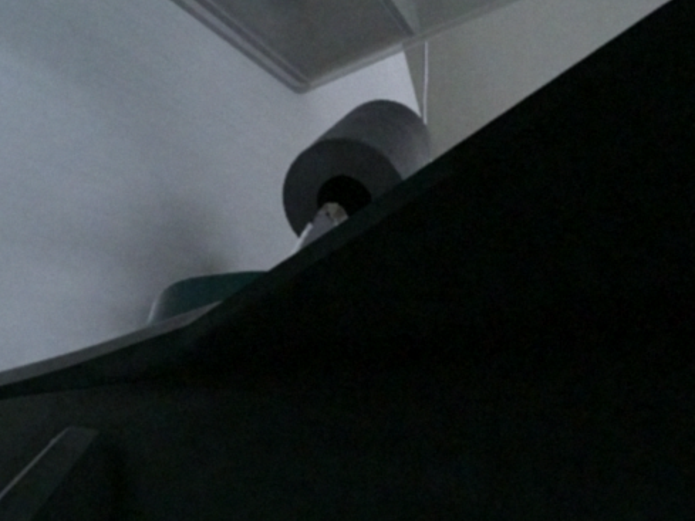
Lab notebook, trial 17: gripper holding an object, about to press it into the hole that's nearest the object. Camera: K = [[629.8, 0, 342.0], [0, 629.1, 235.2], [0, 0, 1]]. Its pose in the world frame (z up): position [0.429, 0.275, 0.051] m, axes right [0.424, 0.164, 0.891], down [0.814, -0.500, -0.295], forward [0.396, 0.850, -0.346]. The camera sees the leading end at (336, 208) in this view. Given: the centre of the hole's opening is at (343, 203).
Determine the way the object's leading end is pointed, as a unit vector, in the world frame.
[0.02, 1.00, 0.08]
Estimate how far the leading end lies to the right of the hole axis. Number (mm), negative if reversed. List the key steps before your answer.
Leading end at (336, 208), hole at (343, 203)
Gap along the axis ≈ 4.3 mm
Pushed straight in, it lands at (342, 201)
Its miss has a component of 1.7 px to the left
Scale that way ≈ 5.17 px/mm
Offset = 1.7 / 5.17 = 0.3 mm
Final answer: -0.3
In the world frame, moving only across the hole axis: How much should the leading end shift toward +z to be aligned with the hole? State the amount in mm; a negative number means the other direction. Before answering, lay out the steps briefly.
Move to the right ≈ 0.3 mm, along [0.40, -0.06, 0.92]
Move toward the bottom of the picture ≈ 0.3 mm, along [0.90, -0.15, -0.40]
z: 0.3 × 0.92 + 0.3 × -0.4 = 0.2 mm
Final answer: 0.2
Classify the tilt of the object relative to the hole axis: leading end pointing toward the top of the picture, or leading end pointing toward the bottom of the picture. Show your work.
Leading end at (336, 208)
10 mm back along its center line: (321, 235)
If it were straight, that would be at (322, 227)
The difference has a component of 8.6 px toward the bottom of the picture
At about 5.5 px/mm, that's 8.6 / 5.5 = 1.6 mm
Its rear end leans asin(1.6 / 10) = 9° that way, so its leading end points toward the top of the picture
Final answer: Up
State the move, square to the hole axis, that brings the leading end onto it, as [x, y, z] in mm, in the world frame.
[0.4, -0.1, 0.2]
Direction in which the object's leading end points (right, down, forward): [0.24, -0.50, 0.83]
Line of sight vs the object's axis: 32°
